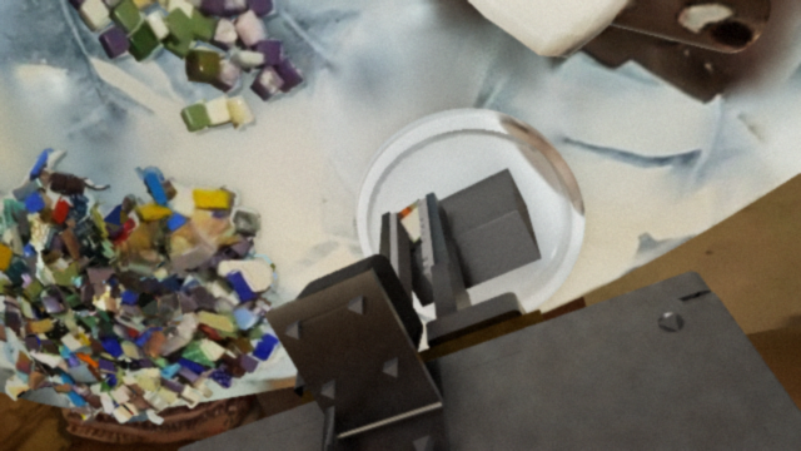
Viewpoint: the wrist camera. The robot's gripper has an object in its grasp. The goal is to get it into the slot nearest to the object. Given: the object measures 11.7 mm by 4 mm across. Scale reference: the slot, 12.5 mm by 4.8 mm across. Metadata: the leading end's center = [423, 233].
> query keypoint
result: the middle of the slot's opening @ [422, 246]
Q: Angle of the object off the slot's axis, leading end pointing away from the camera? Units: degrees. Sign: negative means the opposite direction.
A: 17

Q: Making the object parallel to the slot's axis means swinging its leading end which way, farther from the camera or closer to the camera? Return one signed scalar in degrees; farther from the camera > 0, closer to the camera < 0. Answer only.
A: -17

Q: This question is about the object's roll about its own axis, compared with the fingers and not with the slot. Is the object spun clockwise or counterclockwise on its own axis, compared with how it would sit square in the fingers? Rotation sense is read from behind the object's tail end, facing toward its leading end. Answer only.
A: counterclockwise

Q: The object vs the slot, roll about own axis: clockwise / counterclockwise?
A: counterclockwise

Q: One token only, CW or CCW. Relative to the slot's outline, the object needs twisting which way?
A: CW

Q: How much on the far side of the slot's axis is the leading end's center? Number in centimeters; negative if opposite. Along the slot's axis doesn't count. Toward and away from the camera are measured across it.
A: 0.2

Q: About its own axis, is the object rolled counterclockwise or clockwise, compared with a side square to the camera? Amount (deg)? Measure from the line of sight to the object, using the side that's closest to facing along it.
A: counterclockwise, 7°

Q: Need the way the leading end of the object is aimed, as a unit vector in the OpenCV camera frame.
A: [0.44, 0.73, 0.52]

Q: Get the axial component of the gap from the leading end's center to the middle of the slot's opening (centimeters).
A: 0.4 cm

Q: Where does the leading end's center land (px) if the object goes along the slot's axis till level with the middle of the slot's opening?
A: [427, 241]

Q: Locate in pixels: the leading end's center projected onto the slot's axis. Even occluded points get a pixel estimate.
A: [418, 238]

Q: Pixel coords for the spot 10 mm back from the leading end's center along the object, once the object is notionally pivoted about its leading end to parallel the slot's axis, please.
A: [412, 213]
